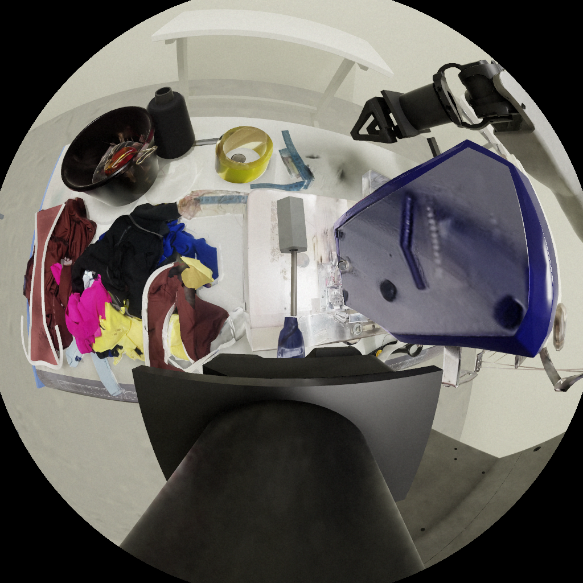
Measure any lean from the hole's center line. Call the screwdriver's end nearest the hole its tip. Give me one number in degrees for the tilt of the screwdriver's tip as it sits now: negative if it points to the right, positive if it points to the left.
-4°
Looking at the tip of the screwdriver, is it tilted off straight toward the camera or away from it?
Away
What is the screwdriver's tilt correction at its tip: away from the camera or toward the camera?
The tip needs 6° toward the camera.
